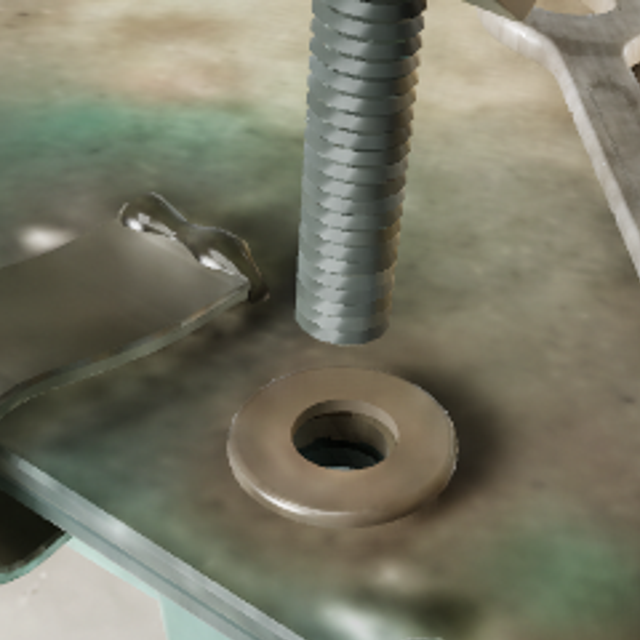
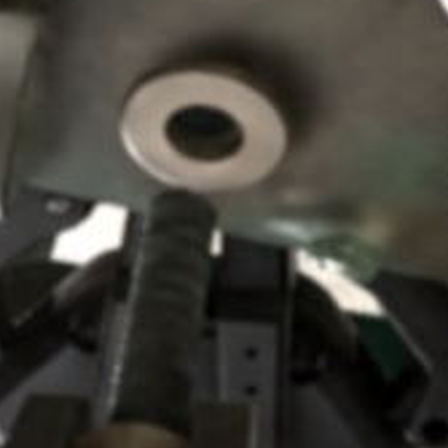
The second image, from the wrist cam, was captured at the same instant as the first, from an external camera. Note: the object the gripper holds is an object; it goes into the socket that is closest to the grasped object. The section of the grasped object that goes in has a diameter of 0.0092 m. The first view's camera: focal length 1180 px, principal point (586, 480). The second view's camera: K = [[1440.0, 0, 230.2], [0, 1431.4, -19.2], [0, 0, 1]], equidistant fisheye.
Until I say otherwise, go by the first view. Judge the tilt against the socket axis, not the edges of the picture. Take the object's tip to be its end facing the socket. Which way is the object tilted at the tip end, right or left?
Left
